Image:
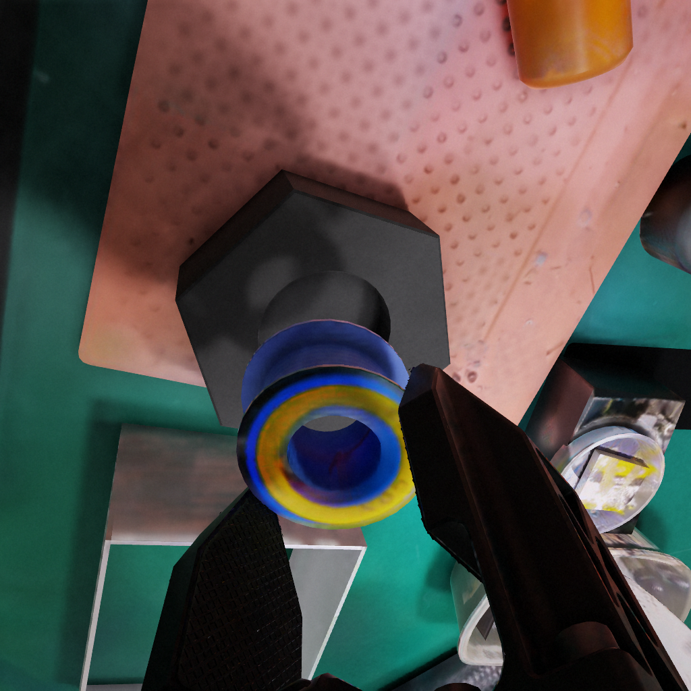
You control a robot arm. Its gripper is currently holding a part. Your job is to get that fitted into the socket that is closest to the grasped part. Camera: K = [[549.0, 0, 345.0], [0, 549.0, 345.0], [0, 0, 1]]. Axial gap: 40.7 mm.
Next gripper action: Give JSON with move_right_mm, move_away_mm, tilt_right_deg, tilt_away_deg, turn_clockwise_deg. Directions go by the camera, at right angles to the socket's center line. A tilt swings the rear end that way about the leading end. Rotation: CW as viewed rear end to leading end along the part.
{"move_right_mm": 6.0, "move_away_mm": 5.8, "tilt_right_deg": 12, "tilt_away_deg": 5, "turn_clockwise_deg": 0}

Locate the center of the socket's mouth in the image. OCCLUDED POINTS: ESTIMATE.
[325, 335]

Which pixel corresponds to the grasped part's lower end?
[326, 397]

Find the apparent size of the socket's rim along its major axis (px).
136

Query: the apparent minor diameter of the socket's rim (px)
119

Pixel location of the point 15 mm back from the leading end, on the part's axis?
[323, 433]

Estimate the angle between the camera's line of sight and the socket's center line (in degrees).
29

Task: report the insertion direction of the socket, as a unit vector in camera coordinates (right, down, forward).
[-0.21, -0.46, 0.86]

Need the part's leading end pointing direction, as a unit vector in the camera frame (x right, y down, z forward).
[0.01, -0.46, 0.89]

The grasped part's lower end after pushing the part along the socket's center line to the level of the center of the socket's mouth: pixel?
[302, 327]

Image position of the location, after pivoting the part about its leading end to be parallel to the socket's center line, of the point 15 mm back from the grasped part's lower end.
[338, 433]
